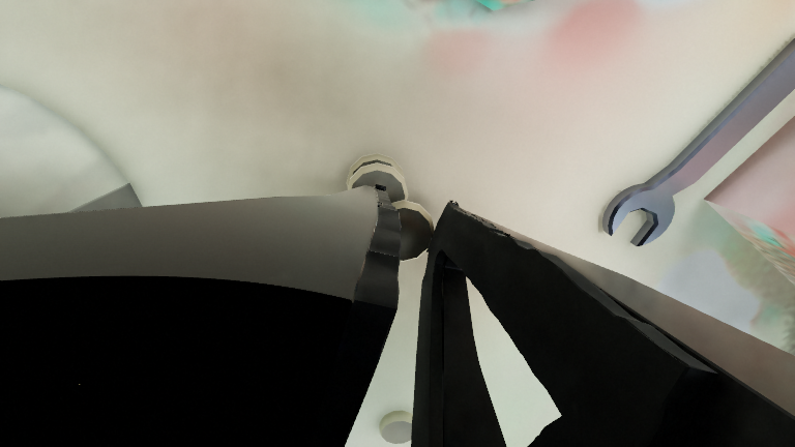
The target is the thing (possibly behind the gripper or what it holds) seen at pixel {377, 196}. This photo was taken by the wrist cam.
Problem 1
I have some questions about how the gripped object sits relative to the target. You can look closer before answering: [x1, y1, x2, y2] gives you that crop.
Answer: [320, 120, 490, 290]
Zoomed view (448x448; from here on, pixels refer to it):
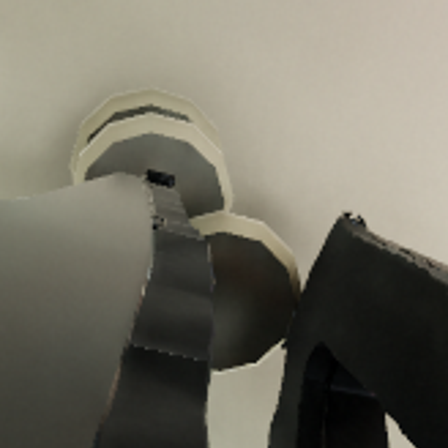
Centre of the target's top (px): [152, 203]
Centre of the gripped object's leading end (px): [218, 287]
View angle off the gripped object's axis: 21°
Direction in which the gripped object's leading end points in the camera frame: [-0.04, -0.33, 0.94]
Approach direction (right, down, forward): [-0.06, -0.42, 0.91]
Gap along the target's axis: 0.24 cm
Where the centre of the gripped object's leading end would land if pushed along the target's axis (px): [216, 277]
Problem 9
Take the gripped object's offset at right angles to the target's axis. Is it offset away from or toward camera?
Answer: Away
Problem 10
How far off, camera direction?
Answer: 8.8 mm too far from the camera.
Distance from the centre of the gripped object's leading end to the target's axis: 1.04 cm
